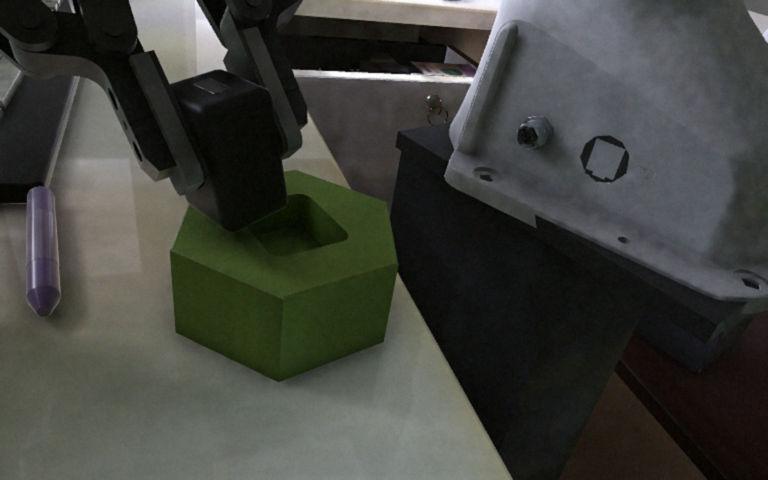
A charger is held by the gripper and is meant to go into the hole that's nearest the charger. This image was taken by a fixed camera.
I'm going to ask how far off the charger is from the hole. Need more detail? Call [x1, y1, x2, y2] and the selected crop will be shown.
[50, 20, 450, 420]
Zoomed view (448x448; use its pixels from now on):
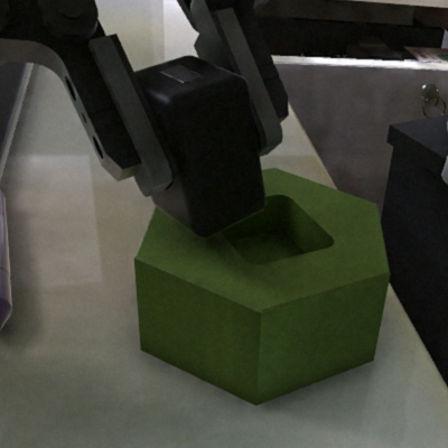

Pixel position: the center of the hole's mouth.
x=269, y=226

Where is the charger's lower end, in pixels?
x=210, y=209

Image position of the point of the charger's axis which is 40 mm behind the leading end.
x=182, y=80

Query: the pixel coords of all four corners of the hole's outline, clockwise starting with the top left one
x=201, y=208, x=285, y=192, x=339, y=244, x=250, y=267

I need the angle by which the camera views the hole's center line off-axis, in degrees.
58.2°

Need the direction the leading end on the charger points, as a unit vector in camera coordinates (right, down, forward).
[0.03, 0.80, 0.60]

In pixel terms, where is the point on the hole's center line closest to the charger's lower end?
x=270, y=210

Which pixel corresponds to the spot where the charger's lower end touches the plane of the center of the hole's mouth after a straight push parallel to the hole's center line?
x=210, y=225

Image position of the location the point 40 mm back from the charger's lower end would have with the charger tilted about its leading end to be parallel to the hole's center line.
x=211, y=78

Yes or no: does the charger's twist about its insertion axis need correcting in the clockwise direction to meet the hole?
Yes

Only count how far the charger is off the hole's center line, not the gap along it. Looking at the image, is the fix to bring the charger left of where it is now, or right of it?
The fix is to bring it right.

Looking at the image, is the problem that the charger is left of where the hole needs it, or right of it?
It's left of it.

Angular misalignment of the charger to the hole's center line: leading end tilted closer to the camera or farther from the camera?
Farther

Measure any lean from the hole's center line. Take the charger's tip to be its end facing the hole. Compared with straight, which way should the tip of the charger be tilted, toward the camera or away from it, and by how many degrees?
Toward the camera, 2.3°

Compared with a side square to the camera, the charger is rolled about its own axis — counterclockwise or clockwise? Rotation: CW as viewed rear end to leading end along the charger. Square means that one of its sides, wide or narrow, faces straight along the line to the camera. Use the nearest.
Counterclockwise

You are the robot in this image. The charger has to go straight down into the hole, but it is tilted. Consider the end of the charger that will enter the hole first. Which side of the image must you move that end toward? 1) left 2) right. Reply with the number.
1

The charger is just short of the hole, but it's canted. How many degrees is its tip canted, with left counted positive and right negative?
-10.3°

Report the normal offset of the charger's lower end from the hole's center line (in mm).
17.7 mm
